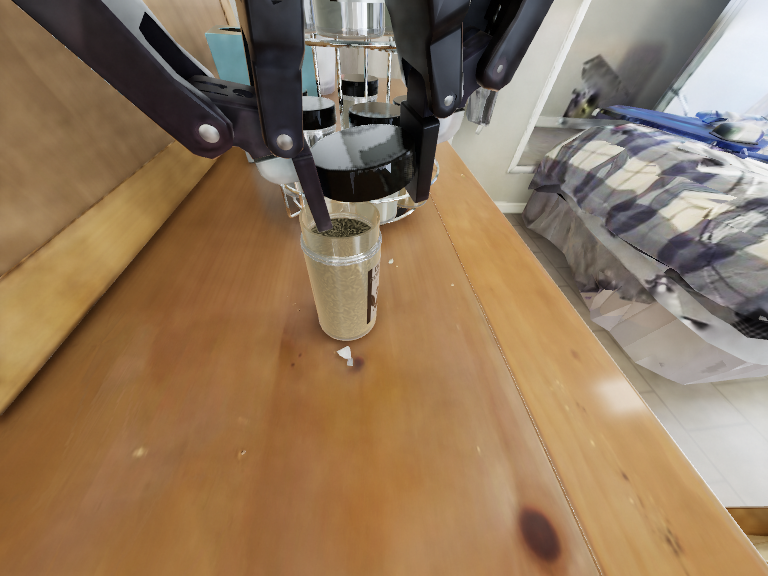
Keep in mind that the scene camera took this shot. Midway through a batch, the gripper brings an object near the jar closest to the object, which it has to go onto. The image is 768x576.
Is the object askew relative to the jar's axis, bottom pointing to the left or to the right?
Right

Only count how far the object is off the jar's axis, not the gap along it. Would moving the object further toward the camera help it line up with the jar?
Yes

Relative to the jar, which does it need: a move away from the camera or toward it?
toward

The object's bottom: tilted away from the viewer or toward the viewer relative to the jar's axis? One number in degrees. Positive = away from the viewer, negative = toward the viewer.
1

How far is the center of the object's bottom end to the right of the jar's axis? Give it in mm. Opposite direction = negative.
12.5

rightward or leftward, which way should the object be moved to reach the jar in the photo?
leftward

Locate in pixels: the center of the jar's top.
(340,214)

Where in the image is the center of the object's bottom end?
(365,174)

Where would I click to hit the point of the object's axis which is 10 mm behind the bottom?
(361,151)

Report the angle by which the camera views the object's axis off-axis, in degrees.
64 degrees

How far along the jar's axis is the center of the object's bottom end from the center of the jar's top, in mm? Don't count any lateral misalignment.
19.3 mm

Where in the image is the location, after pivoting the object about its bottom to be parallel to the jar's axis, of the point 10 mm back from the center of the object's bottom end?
(365,150)

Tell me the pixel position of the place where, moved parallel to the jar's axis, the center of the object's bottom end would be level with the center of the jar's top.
(365,212)
